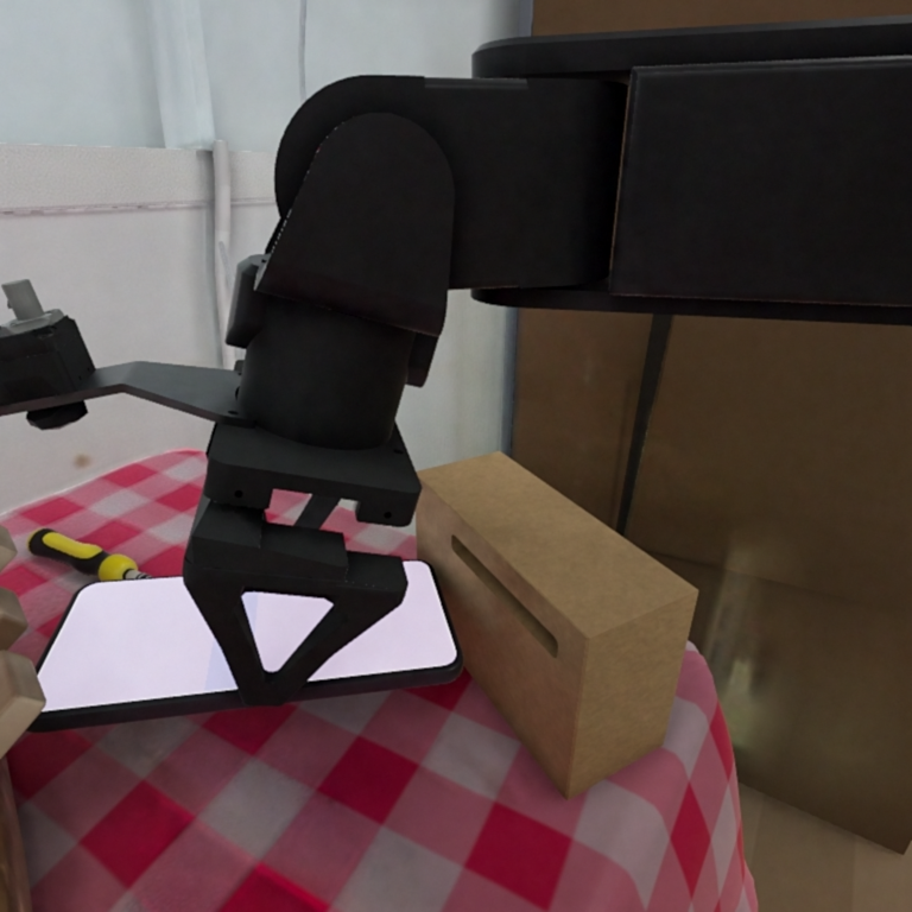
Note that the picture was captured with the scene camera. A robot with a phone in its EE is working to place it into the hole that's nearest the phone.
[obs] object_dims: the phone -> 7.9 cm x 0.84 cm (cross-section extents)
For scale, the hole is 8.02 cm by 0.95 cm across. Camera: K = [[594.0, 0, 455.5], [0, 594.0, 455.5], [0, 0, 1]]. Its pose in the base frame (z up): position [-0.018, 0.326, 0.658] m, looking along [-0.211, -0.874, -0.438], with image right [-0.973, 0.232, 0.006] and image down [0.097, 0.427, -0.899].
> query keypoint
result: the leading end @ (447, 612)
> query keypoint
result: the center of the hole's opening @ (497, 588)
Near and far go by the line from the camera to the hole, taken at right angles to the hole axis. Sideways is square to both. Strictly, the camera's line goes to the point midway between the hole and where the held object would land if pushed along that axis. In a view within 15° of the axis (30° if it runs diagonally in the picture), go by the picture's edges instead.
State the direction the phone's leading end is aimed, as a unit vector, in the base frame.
[-1.00, 0.00, -0.08]

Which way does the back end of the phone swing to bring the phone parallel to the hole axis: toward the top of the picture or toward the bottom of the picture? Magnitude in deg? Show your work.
Leading end at (447, 612)
50 mm back along its center line: (338, 622)
If it were straight, that would be at (345, 649)
The difference has a component of 28.4 px toward the top of the picture
At about 2.34 px/mm, that's 28.4 / 2.34 = 12.1 mm
Its back end leans asin(12.1 / 50) = 14° that way, so its leading end points toward the bottom of the picture
Answer: 14 deg down

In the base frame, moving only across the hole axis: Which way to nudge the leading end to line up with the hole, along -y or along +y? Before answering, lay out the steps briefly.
Move toward the bottom of the picture ≈ -2.1 mm, along [-0.19, 0.67, -0.72]
Move to the far side ≈ -41.1 mm, along [0.19, -0.69, -0.70]
y: -2.1 × 0.67 + -41.1 × -0.69 = 27.0 mm
Answer: +y

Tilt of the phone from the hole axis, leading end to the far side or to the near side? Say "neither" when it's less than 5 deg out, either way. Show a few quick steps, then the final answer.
If it were straight, the phone would be seen about 69° from end-on
It's seen about 77° from end-on
Its back end leans 77 - 69 = 8° to the far side, so its leading end points to the near side
Answer: near side

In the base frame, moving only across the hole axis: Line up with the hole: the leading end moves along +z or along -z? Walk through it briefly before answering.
Move toward the bottom of the picture ≈ -2.1 mm, along [-0.19, 0.67, -0.72]
Move to the far side ≈ -41.1 mm, along [0.19, -0.69, -0.70]
z: -2.1 × -0.72 + -41.1 × -0.7 = 30.3 mm
Answer: +z

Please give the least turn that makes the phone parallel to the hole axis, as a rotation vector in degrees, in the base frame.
[-1, 4, 15]

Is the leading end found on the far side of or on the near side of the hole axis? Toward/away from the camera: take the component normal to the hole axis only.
far side
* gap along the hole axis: 8.6 mm
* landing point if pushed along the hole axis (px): (463, 606)
